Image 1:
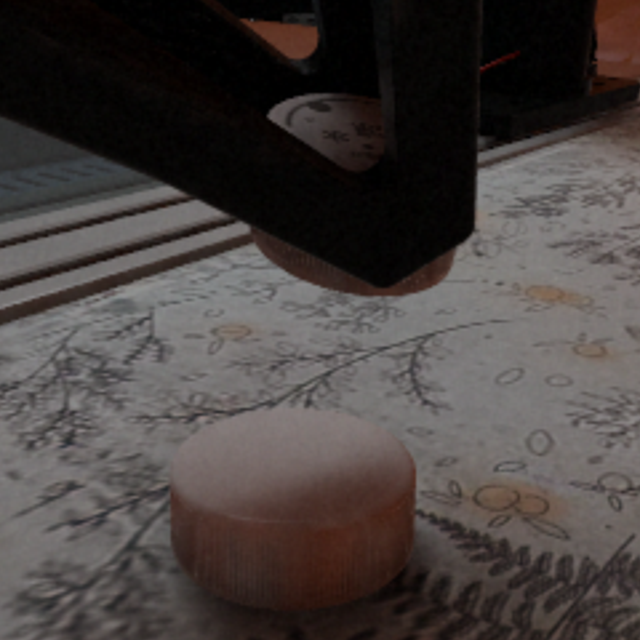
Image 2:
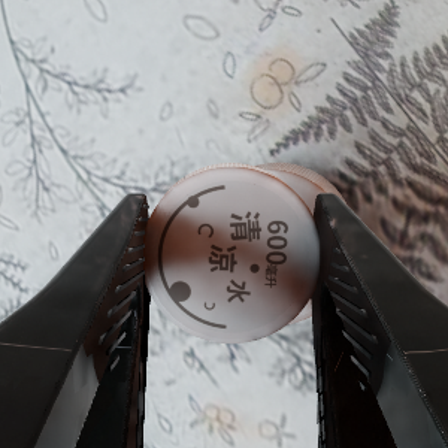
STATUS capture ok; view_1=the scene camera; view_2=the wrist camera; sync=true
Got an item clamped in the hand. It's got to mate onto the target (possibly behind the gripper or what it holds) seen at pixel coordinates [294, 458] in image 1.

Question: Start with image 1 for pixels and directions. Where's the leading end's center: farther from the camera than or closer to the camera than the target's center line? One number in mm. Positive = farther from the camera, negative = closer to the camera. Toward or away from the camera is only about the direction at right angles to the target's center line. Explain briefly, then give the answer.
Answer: Image 1: leading end at [352, 239], target at [294, 458]
Image 2: leading end at [230, 244], target at [268, 251]
Let g be the gap along the axis, d the offset away from image 1's camera, and s the offset to the right in image 1
s ≈ 8.2 mm
In image 1 it looks 31.0 mm out along the axis: 0.87 g + 0.49 d - 0.02 s = 31.0
In image 2 it looks -6.0 mm across the axis (right is positive): -0.93 d - 0.37 s = -6.0
Solving: g = 34.0 mm, d = 3.2 mm
Answer: +3.2
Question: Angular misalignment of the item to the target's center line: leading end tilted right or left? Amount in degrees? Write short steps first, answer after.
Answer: Leading end at [352, 239]
10 mm back along its center line: [365, 173]
If it were straight, that would be at [354, 167]
The difference has a component of 10.1 px right
At about 7.41 px/mm, that's 10.1 / 7.41 = 1.4 mm
Its rear end leans asin(1.4 / 10) = 8° that way, so its leading end points left
Answer: 8 degrees left
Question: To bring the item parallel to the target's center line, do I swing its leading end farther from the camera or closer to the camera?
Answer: Closer
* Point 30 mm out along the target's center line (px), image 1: [293, 272]
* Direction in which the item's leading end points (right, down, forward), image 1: [-0.20, 0.72, 0.66]
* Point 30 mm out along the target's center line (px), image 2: [240, 286]
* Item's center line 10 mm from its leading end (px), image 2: [231, 253]
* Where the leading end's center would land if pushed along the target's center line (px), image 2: [264, 214]
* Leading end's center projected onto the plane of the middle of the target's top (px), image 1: [346, 449]
